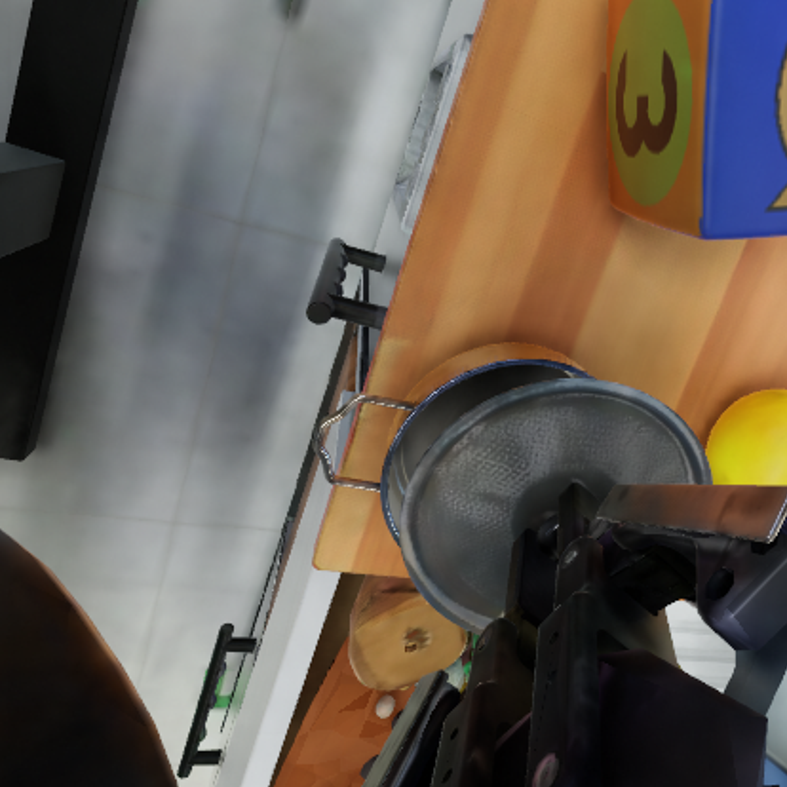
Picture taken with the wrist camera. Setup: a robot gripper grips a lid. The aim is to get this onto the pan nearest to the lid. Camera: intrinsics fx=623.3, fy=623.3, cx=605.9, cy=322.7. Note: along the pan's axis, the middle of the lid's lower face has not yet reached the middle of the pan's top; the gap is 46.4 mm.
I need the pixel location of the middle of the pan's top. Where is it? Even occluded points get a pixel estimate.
x=516, y=478

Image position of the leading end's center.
x=563, y=517

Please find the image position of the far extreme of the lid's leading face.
x=607, y=624

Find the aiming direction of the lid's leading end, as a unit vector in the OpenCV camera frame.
[-0.21, -0.34, 0.92]

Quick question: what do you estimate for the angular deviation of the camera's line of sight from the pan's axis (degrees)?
34

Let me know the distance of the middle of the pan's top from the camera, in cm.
25.1 cm

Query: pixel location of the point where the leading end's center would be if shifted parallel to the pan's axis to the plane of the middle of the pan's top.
x=529, y=446

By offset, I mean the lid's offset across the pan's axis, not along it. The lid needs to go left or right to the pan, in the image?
Left

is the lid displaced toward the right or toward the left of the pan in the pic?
toward the right

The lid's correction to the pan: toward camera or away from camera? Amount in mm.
Away from camera, 11 mm.

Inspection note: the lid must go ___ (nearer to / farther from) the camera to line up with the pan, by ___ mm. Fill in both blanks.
Farther from, 11 mm

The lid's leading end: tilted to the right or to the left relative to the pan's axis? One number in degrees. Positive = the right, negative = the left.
8
